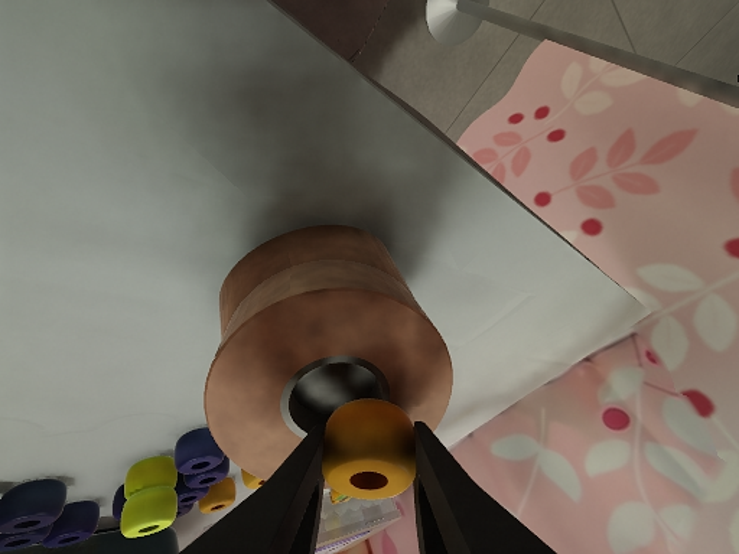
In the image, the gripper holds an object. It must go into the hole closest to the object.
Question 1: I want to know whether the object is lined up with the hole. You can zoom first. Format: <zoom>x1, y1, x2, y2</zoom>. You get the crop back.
<zoom>210, 264, 500, 554</zoom>
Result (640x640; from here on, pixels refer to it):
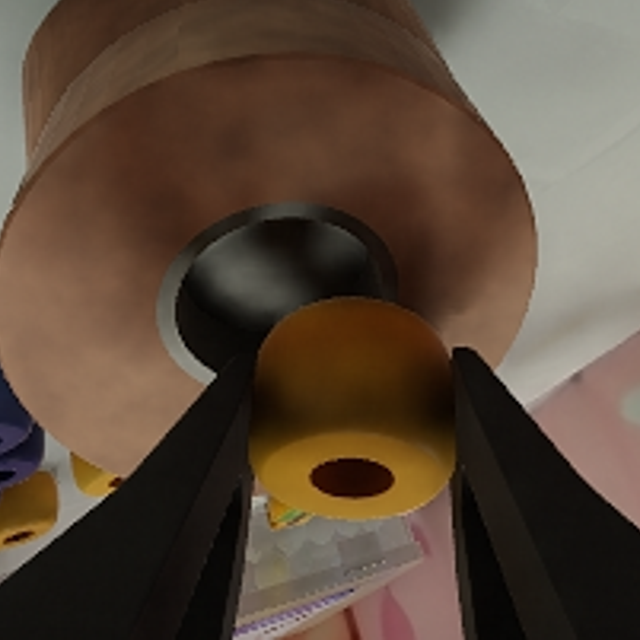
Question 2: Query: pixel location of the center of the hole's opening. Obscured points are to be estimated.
[281, 304]
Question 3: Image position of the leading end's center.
[354, 345]
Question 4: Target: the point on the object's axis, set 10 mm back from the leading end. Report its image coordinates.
[353, 412]
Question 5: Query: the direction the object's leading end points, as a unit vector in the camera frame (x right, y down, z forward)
[0.02, -0.57, 0.82]
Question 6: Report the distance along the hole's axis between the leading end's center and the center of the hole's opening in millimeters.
3 mm
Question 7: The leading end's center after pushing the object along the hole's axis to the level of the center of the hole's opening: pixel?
[350, 328]
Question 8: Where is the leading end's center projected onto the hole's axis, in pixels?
[283, 321]
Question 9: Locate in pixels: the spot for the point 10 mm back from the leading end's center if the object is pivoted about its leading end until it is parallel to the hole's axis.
[368, 400]
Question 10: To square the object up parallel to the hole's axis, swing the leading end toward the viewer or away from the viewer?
Away
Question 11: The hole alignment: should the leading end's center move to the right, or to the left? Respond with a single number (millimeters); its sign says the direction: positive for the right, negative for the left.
-9
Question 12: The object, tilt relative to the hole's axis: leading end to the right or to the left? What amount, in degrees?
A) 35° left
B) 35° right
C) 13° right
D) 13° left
C
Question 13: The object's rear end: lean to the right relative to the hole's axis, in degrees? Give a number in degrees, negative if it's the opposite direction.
-13
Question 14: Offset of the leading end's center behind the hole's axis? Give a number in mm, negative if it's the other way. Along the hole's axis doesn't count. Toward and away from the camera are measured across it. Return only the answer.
7
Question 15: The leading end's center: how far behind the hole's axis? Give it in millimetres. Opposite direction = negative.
7
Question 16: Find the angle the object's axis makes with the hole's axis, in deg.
17
